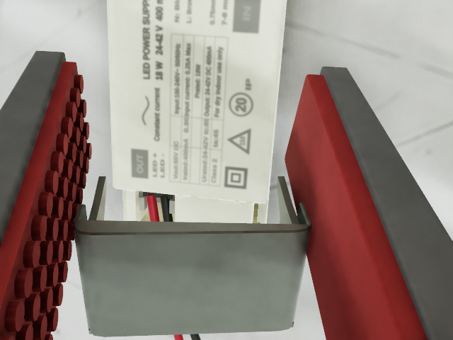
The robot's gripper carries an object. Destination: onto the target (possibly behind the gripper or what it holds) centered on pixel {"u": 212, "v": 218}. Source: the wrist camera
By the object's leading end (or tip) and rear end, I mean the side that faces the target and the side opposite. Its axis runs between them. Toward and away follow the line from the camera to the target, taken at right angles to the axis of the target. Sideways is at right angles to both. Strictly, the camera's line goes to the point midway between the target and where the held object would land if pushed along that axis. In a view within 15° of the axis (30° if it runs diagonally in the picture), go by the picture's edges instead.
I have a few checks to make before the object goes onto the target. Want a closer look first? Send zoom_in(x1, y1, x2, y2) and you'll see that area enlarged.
zoom_in(50, 80, 310, 340)
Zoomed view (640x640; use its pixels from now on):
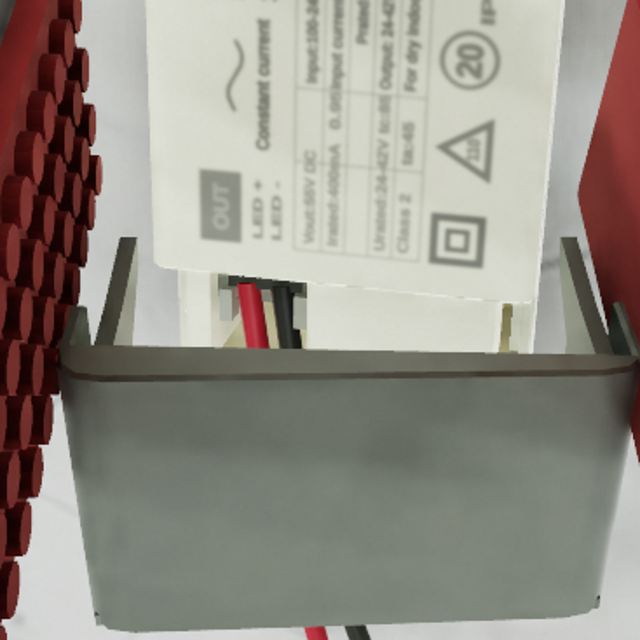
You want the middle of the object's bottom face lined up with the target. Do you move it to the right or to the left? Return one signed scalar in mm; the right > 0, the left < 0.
4.0
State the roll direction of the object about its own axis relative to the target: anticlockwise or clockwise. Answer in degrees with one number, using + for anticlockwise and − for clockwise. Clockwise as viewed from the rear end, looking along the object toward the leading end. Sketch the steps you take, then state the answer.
Across its leading end, its midline runs from (131, 349) to (561, 345)
Matched to the target, that would run from (132, 352) to (561, 342)
So it's rolled about 1° clockwise
Final answer: -1
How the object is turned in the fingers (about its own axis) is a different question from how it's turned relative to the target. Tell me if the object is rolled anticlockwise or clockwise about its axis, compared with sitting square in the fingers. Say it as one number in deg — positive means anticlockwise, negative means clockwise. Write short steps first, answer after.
Across its leading end, its midline runs from (131, 349) to (561, 345)
Square in the fingers, that would run from (131, 343) to (560, 351)
So it's rolled about 2° anticlockwise
Final answer: 2
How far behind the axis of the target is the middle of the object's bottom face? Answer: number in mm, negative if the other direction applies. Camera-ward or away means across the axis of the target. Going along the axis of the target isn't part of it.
-9.5
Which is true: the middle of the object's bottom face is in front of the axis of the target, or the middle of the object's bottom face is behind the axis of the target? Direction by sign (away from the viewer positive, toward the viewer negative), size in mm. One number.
-9.5
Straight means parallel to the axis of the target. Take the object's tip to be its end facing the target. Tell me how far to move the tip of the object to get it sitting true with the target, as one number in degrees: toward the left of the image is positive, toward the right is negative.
-16°
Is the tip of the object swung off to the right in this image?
No.
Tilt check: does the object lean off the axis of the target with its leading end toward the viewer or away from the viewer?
Toward
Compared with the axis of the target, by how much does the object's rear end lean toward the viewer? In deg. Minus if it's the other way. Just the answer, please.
-7
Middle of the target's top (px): (399, 340)
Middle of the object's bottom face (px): (350, 347)
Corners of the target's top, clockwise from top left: (306, 275), (498, 292), (491, 404), (306, 385)
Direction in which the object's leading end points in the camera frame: [-0.08, -0.53, 0.85]
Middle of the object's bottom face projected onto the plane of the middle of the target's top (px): (395, 248)
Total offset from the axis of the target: 10.3 mm
